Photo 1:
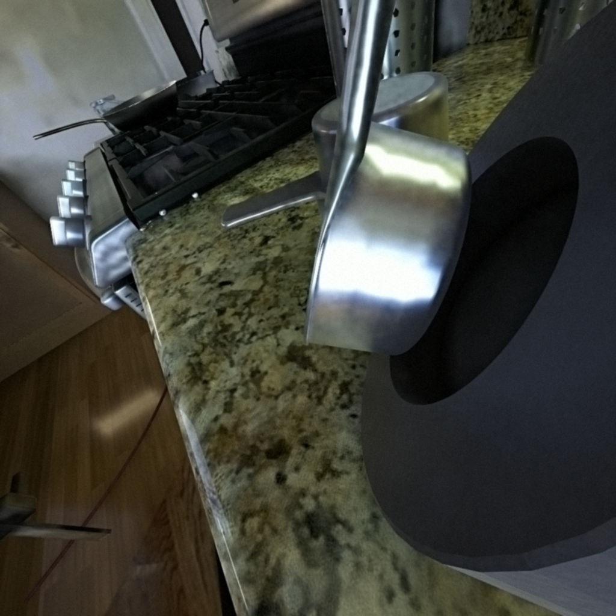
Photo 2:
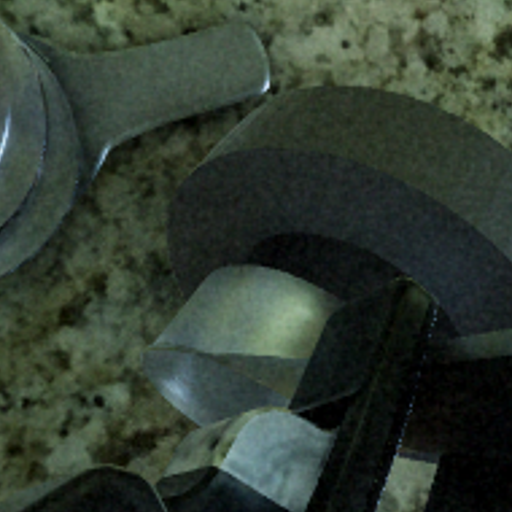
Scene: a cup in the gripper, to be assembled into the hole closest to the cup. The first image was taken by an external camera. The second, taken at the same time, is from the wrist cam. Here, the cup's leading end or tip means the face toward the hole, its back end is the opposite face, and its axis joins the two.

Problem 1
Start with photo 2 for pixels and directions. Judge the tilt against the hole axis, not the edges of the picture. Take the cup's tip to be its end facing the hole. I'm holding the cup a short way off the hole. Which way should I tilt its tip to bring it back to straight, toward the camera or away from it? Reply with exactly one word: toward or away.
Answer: away

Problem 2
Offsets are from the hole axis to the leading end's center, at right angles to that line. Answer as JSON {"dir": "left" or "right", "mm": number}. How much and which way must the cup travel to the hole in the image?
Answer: {"dir": "right", "mm": 8.4}

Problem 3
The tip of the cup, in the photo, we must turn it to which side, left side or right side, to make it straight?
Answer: right

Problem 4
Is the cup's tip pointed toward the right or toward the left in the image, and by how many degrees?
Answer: Toward the left, 4°

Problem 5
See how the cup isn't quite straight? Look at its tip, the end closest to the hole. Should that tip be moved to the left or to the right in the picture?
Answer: Right
